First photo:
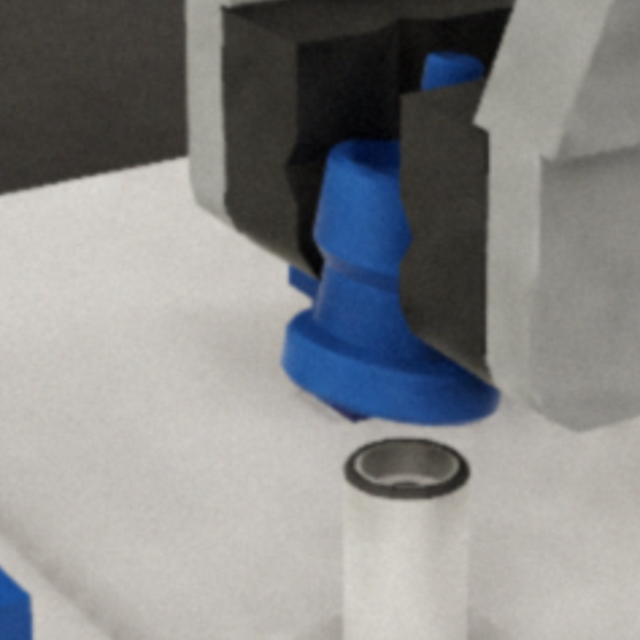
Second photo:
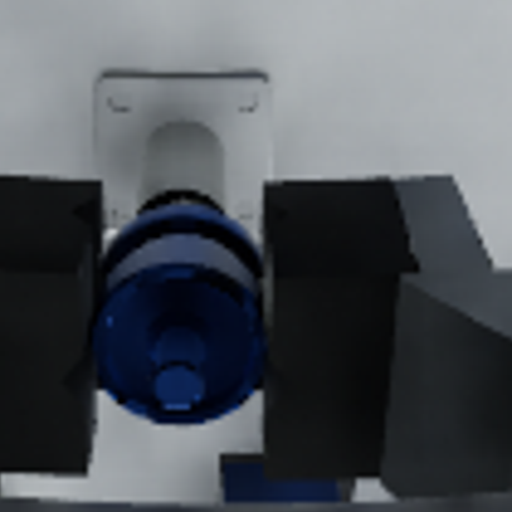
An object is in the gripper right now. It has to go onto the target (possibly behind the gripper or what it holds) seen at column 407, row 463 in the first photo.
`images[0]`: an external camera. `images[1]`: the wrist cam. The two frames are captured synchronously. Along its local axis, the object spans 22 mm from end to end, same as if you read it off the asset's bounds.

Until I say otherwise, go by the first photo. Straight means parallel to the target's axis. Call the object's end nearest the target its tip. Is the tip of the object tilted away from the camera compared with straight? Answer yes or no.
no
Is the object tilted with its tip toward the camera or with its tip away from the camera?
It's tilted 8° with its tip toward the camera.
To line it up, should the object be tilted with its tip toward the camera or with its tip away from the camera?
Tilt it 8° with its tip away from the camera.
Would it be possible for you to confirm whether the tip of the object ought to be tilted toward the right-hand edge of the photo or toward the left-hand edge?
It ought to be tilted toward the right-hand edge.
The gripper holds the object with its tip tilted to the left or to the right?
The tip is tilted to the left.
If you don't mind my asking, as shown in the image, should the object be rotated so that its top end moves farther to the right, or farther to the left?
Its top end should move 11° farther to the left.
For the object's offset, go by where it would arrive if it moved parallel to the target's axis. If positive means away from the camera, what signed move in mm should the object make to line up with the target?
+1.1 mm
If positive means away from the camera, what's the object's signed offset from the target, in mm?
-1.1 mm
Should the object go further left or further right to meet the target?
right
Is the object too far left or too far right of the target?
left
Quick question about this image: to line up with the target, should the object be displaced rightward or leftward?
It should be displaced rightward.
